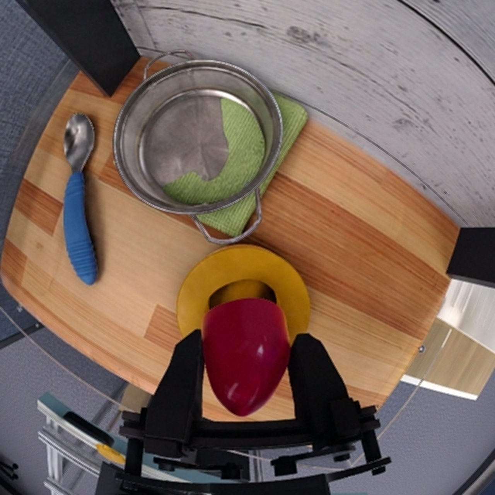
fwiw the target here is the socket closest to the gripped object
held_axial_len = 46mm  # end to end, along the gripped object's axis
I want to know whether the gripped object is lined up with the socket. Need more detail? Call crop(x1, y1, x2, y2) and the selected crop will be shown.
crop(130, 240, 360, 470)
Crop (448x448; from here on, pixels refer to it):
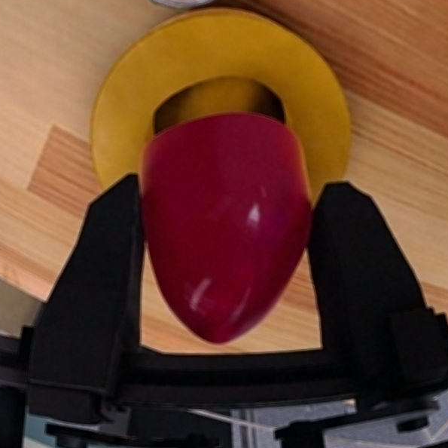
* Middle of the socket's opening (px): [221, 147]
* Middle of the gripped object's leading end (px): [222, 165]
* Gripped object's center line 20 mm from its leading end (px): [226, 232]
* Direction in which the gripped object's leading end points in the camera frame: [-0.05, -0.57, 0.82]
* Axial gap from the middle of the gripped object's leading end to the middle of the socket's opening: 0.0137 m
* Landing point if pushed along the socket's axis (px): [221, 148]
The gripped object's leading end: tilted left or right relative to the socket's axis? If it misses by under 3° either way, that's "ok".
ok
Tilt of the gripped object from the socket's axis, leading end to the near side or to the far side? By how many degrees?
32° to the near side
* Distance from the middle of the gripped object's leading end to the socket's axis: 0.0004 m
